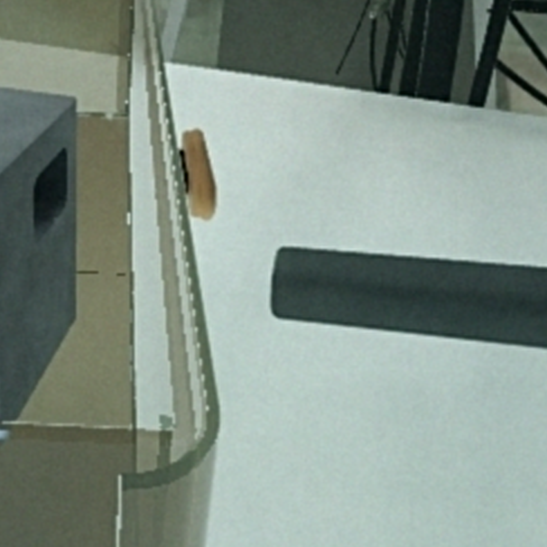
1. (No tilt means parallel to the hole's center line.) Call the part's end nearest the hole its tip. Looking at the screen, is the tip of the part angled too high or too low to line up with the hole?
Too low

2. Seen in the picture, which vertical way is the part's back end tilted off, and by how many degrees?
Up, 6°

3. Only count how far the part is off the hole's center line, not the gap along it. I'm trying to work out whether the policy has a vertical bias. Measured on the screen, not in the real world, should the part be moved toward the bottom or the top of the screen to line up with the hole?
Top

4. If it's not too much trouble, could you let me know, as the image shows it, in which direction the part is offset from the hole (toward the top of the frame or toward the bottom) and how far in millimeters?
Toward the bottom of the frame, 8 mm

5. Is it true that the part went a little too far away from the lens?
Yes
